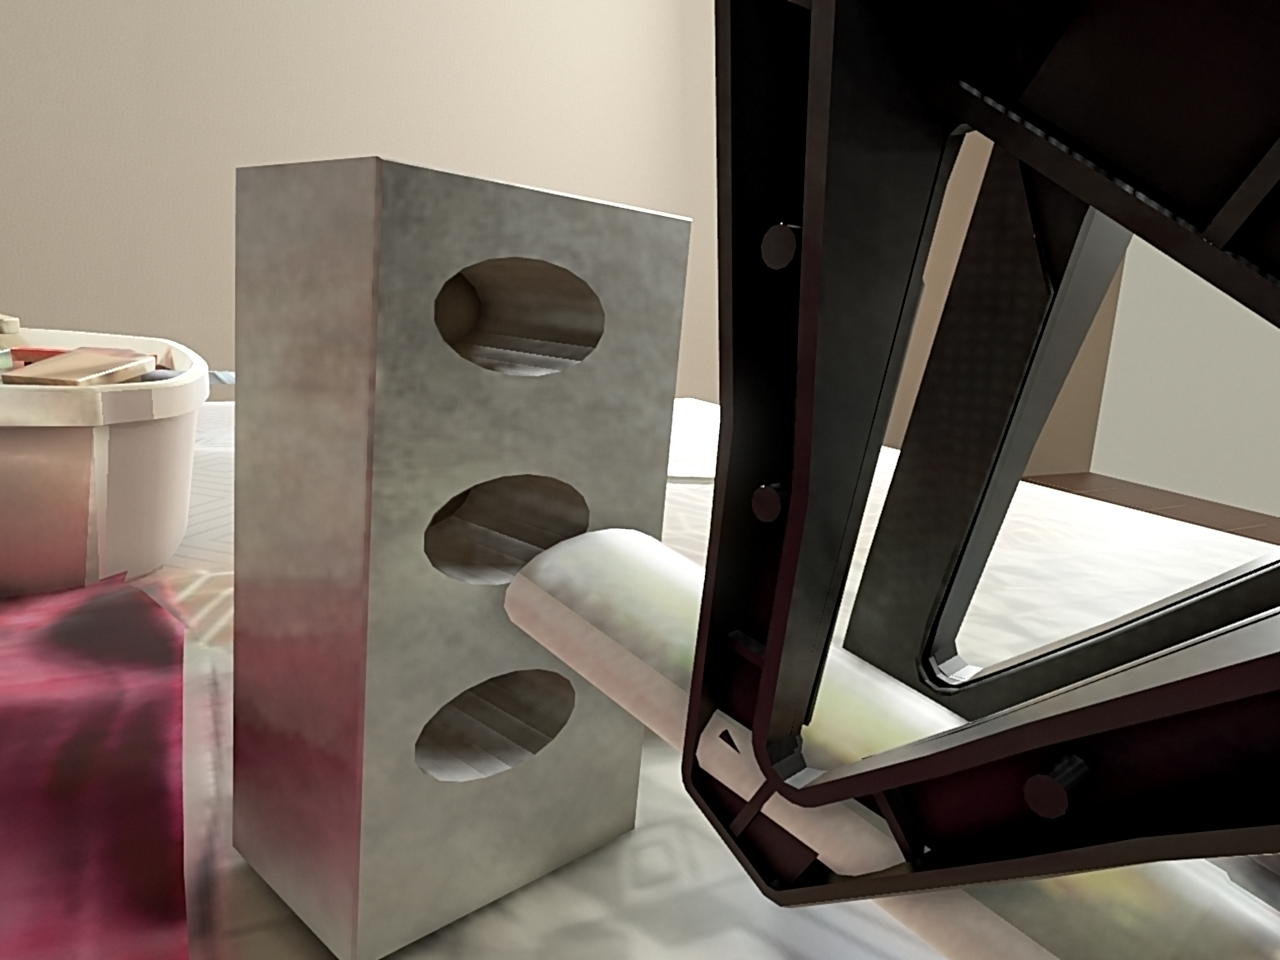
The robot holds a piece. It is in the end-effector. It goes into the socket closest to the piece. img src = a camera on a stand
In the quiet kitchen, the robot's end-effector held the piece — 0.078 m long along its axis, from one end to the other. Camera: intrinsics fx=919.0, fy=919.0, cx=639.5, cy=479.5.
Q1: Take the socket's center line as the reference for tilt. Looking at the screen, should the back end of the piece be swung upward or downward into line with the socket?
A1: upward

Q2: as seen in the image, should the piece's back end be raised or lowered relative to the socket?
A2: it should be raised.

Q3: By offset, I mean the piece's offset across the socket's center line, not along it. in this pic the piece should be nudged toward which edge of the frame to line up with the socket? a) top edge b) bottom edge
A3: a

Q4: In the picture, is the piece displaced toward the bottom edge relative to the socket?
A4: Yes
